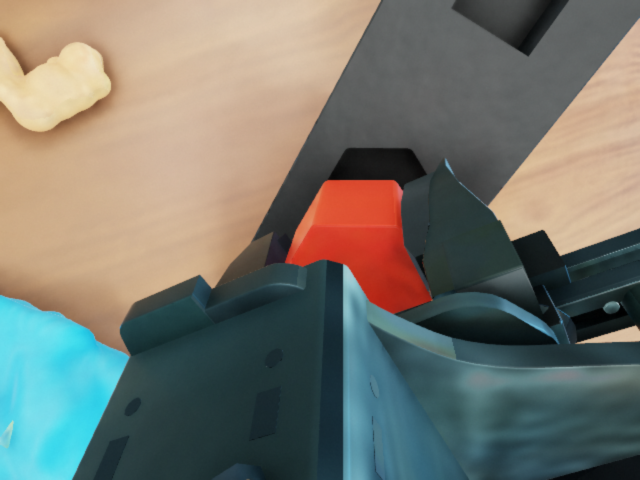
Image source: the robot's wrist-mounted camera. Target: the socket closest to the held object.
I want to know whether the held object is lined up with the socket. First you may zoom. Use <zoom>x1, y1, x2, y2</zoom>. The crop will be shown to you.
<zoom>230, 40, 520, 330</zoom>
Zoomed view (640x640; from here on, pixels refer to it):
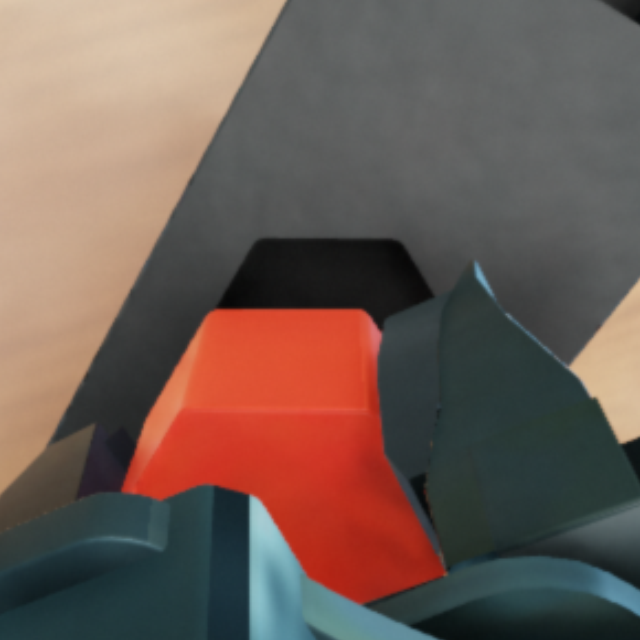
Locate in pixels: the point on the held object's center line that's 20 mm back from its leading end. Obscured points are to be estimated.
(283,512)
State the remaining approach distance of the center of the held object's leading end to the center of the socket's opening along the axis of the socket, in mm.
17.2 mm
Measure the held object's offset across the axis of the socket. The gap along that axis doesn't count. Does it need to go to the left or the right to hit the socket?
right
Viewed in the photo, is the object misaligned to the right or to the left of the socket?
Left
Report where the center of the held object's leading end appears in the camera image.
(290,426)
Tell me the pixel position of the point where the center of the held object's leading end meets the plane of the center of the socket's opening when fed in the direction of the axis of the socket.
(302,370)
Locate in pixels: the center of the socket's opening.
(328,352)
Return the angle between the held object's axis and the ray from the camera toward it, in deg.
26.5 degrees
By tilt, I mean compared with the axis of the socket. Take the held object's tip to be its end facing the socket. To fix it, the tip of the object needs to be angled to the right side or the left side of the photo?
It needs to be angled to the right side.
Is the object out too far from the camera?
Yes
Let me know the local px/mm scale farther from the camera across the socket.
7.1
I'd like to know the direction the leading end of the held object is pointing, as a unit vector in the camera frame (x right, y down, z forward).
[0.11, -0.46, 0.88]
